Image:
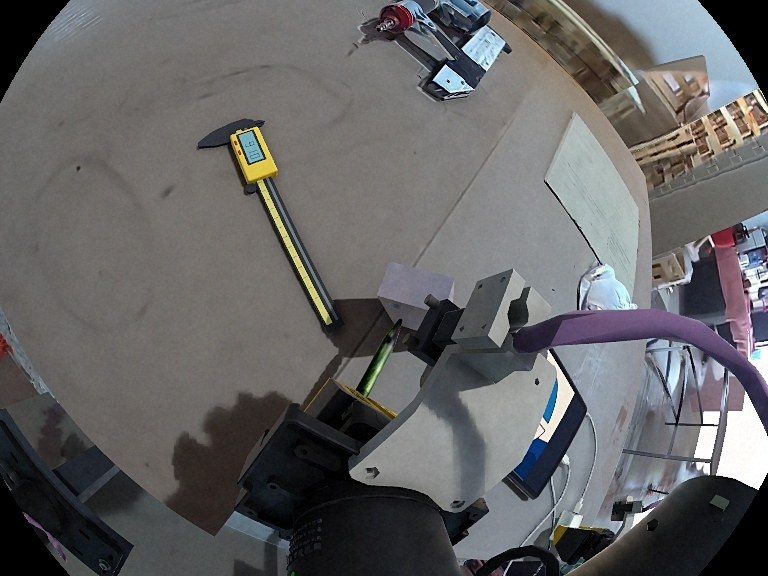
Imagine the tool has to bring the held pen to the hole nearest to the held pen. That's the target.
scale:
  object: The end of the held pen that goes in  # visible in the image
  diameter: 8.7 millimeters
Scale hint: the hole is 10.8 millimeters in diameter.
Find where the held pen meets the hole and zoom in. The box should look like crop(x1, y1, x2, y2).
crop(340, 270, 440, 370)
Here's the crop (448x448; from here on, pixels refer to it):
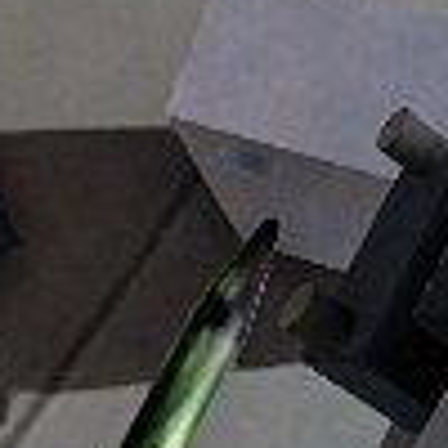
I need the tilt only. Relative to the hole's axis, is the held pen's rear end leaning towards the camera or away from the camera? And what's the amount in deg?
Towards, 9 deg
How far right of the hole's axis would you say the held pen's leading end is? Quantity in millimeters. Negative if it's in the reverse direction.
7
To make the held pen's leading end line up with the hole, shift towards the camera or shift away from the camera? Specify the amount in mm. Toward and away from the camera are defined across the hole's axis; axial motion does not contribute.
Can't tell exactly from this view: probably between 8 mm towards and 4 mm away. I'd look again from closer, or from another side.
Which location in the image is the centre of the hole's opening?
[249, 161]
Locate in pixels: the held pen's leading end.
[275, 217]
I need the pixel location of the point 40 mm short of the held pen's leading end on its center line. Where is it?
[163, 430]
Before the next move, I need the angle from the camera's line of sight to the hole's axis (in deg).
75 deg
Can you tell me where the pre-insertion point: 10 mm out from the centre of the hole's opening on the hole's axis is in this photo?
[228, 218]
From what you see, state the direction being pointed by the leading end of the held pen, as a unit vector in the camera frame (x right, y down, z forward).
[0.45, -0.78, 0.44]
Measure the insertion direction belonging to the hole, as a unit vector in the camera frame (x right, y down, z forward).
[0.35, -0.89, 0.30]
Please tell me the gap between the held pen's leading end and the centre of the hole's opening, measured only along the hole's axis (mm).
6 mm
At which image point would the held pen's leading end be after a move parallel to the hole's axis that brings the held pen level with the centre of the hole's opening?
[288, 181]
